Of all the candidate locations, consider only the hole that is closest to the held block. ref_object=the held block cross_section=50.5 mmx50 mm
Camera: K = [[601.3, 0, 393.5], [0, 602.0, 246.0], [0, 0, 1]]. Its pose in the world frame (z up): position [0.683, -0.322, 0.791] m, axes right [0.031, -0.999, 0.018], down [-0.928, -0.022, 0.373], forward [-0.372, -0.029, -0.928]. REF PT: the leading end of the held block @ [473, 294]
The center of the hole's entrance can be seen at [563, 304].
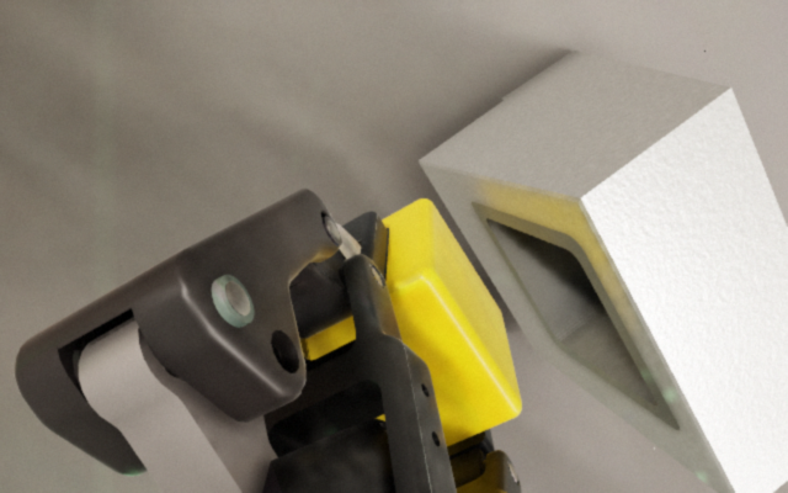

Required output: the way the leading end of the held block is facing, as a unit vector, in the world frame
[0.55, -0.83, 0.08]
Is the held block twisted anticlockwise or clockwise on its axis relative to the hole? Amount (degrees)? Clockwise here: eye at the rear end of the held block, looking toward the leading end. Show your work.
Across its leading end, its midline runs from [429, 225] to [514, 357]
Matched to the hole, that would run from [429, 224] to [514, 359]
So it's rolled about 2° clockwise
Answer: Clockwise, 2°
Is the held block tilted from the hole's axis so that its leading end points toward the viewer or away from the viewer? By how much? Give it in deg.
Toward, 19°
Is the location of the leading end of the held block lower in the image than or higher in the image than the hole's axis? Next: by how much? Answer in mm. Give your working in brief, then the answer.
Leading end at [473, 294], hole at [563, 304]
Gap along the axis ≈ 19.6 mm
Pushed straight in, it lands at [529, 254]
Its miss has a component of 60.9 px toward the top of the picture
Scale that way ≈ 3.61 px/mm
Offset = 60.9 / 3.61 = 16.9 mm
Answer: Higher, 16.9 mm
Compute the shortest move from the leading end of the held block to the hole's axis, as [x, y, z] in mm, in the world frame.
[-13.3, -10.4, 4.4]
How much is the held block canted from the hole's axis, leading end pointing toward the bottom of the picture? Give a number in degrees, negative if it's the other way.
11
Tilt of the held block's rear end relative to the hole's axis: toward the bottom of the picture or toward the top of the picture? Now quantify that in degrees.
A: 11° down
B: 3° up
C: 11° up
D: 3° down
C
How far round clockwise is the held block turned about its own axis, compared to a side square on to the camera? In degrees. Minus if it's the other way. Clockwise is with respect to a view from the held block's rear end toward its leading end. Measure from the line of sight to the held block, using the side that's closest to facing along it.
29
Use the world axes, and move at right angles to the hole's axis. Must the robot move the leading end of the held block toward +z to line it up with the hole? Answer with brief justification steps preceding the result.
Move toward the bottom of the picture ≈ 16.9 mm, along [-0.64, -0.60, 0.48]
Move away from the viewer ≈ 4.5 mm, along [-0.56, -0.07, -0.83]
z: 16.9 × 0.48 + 4.5 × -0.83 = 4.4 mm
Answer: Yes
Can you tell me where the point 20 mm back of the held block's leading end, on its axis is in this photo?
[412, 325]
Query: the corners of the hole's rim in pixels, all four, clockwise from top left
[483, 216], [574, 252], [661, 410], [556, 339]
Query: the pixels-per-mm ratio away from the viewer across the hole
0.9
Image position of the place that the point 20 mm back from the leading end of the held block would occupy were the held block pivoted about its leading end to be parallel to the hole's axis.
[416, 337]
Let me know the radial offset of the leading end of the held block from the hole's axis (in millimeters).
17.4 mm
